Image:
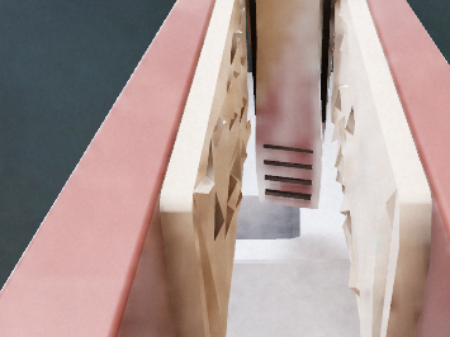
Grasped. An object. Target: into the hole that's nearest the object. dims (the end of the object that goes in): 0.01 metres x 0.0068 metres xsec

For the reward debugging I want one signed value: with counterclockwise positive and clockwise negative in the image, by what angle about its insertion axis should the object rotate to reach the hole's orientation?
8°
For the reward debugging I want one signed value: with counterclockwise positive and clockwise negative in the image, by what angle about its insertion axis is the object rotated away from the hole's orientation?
-8°
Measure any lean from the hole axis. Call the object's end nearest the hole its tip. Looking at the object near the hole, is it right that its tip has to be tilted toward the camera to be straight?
Yes
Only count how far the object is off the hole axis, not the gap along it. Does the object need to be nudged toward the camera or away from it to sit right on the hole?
Away from it
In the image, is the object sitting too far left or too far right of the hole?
Right
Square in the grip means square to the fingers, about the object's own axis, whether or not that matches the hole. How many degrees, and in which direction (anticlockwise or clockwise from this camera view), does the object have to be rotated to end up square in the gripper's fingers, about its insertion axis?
9°, anticlockwise
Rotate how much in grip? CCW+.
+9°
